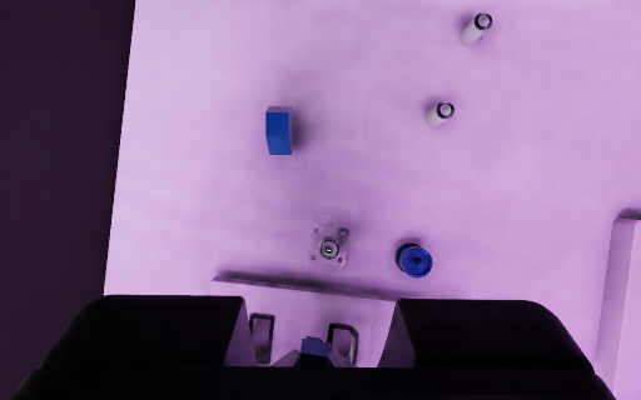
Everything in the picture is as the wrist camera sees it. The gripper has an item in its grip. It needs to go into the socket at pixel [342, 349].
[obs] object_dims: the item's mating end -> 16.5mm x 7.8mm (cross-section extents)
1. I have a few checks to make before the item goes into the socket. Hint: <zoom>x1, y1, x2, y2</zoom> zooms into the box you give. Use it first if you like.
<zoom>250, 260, 380, 390</zoom>
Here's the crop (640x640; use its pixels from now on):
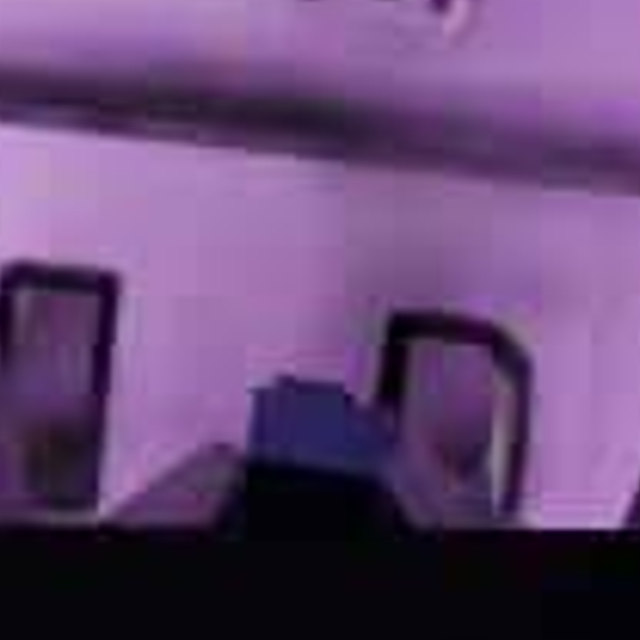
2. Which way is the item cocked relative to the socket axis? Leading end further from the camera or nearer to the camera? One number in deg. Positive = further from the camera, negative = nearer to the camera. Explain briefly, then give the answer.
Leading end at [304, 478]
10 mm back along its center line: [304, 525]
If it were straight, that would be at [303, 529]
The difference has a component of 4.0 px nearer to the camera
At about 12.47 px/mm, that's 4.0 / 12.47 = 0.3 mm
Its rear end leans asin(0.3 / 10) = 2° that way, so its leading end points further from the camera
Answer: 2
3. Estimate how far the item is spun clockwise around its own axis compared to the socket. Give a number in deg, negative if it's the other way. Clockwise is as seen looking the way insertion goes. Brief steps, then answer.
Across its leading end, its midline runs from [259, 470] to [350, 486]
Matched to the socket, that would run from [258, 473] to [350, 483]
So it's rolled about 4° clockwise
Answer: 4
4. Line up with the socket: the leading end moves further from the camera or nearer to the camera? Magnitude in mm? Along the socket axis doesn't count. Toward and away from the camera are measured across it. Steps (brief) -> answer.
Leading end at [304, 478], socket at [452, 442]
Gap along the axis ≈ 12.2 mm
Pushed straight in, it lands at [306, 424]
Its miss has a component of 27.8 px nearer to the camera
Scale that way ≈ 10.95 px/mm
Offset = 27.8 / 10.95 = 2.5 mm
Answer: 2.5 mm further
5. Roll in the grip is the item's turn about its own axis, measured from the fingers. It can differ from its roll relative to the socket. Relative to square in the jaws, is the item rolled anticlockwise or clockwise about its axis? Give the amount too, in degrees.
9° clockwise
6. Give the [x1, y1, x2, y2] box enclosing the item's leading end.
[243, 374, 361, 577]
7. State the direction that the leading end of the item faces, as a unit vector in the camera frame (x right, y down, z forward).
[-0.02, 0.02, 1.00]
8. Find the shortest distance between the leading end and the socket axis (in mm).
13.4
